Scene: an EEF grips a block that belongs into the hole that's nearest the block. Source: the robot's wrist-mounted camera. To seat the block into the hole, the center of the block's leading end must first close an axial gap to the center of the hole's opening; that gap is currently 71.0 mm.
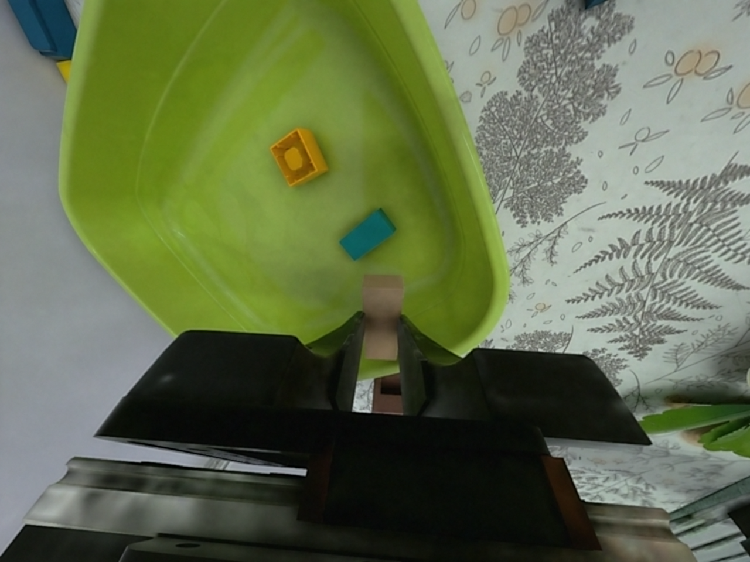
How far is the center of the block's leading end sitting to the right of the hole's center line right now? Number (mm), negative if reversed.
-11
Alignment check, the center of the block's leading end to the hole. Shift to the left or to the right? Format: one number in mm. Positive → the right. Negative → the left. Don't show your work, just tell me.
11
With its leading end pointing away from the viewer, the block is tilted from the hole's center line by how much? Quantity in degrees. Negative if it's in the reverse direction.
-7
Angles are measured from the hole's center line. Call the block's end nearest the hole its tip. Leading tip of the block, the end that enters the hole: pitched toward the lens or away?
Toward the lens
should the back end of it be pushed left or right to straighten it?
left
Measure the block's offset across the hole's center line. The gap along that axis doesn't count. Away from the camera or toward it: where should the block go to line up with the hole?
Toward it
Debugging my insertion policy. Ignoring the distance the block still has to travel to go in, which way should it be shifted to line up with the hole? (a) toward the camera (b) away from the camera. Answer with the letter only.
a
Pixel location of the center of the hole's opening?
(392, 386)
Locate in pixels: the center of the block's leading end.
(380, 352)
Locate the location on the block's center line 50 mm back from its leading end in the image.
(382, 309)
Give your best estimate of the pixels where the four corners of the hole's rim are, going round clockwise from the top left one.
(380, 377), (405, 379), (406, 395), (379, 393)
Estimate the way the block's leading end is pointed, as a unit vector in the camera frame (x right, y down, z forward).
[0.00, 0.78, 0.62]
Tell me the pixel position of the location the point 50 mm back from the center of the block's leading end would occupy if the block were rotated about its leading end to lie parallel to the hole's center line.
(379, 316)
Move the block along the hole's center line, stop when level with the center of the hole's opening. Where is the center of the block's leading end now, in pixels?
(382, 384)
